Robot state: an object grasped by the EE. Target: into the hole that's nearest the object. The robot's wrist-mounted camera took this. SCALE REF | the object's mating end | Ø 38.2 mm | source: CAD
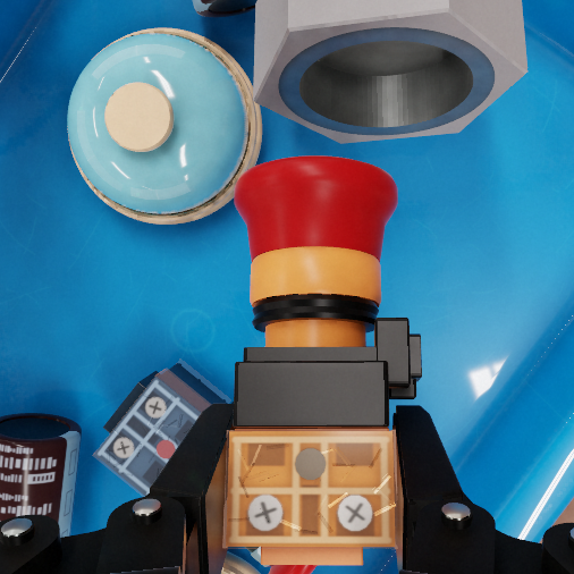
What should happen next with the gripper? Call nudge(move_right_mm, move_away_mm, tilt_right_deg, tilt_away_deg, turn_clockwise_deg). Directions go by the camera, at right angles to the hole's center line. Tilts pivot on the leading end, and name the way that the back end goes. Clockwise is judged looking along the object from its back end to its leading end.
nudge(17.1, 3.1, 0, -1, 0)
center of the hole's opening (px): (385, 88)
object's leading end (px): (316, 180)
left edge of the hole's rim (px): (299, 90)
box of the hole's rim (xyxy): [299, 40, 473, 127]
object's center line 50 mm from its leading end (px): (315, 395)
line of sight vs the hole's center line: 61°
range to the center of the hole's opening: 18.8 cm
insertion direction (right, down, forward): [0.00, -0.96, 0.27]
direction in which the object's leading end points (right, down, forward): [0.00, -0.97, 0.25]
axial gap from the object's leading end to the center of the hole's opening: 25.2 mm
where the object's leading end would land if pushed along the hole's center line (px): (316, 84)
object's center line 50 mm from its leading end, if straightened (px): (316, 394)
